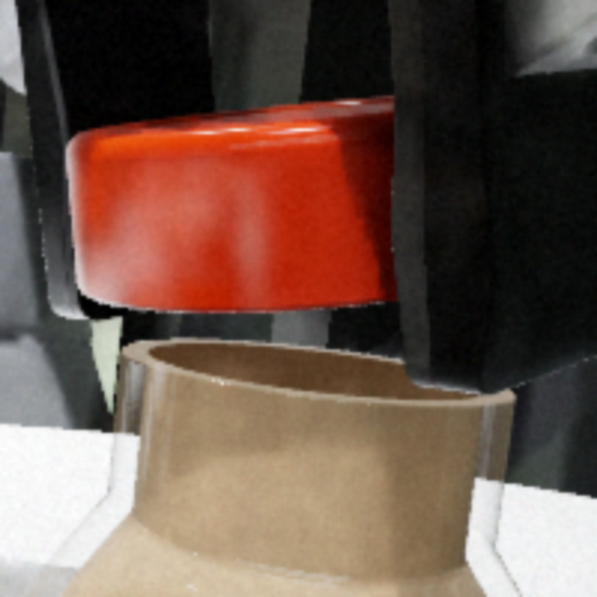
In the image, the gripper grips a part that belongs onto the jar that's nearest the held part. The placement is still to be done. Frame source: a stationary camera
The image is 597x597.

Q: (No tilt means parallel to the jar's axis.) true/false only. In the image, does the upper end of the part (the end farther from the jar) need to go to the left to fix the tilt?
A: false
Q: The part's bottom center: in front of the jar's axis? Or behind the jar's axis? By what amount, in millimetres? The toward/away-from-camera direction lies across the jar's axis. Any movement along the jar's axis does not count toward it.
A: Unclear from this view: somewhere between 4.0 mm in front and 6.0 mm behind. A closer look or another angle would help.
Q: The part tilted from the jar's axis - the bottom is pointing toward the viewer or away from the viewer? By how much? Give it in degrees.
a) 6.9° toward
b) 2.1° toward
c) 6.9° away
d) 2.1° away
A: c
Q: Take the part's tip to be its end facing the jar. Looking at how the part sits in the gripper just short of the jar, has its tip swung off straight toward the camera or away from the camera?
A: Its tip has swung 6.9° away from the camera.
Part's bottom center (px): [300, 267]
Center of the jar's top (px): [312, 366]
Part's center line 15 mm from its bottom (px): [289, 114]
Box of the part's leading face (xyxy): [77, 232, 537, 314]
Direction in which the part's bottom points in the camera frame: [0.10, 0.98, 0.19]
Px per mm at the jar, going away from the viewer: 1.3
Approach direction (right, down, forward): [-0.09, 0.99, 0.11]
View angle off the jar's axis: 82.6°
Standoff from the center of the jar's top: 9.6 mm
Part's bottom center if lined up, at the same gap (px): [323, 270]
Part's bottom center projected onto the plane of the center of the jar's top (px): [289, 362]
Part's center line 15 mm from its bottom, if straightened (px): [316, 114]
